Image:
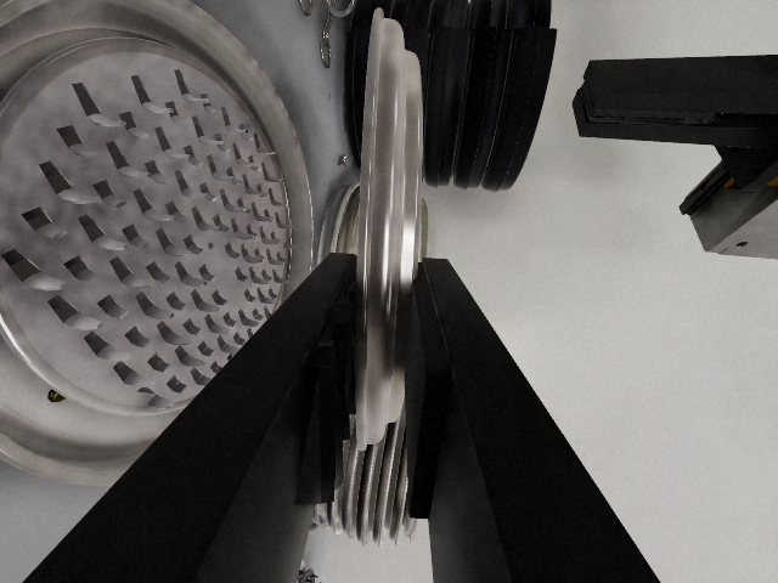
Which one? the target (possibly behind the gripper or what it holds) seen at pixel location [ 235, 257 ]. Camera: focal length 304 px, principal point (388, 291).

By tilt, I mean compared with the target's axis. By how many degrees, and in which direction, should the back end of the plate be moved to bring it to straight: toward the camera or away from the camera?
10.5°, toward the camera

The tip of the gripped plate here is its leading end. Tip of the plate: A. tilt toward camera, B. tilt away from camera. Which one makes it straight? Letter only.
B

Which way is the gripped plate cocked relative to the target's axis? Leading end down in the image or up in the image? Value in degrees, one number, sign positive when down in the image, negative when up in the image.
3.4

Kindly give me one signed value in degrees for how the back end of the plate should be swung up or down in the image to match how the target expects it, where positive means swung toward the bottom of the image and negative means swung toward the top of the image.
+3.4°

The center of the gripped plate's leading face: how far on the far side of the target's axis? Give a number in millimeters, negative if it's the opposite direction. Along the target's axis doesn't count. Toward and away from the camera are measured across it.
25.3
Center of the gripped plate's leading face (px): (370, 250)
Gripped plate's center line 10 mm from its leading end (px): (394, 251)
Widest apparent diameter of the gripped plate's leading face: 441 px
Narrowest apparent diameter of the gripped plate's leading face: 18 px
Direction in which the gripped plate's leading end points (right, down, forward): [-1.00, -0.04, -0.03]
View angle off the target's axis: 54.5°
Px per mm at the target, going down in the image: 2.7

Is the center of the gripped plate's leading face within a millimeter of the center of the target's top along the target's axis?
No
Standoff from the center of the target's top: 44.8 mm
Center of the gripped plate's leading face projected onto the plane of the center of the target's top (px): (273, 240)
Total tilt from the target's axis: 11.0°
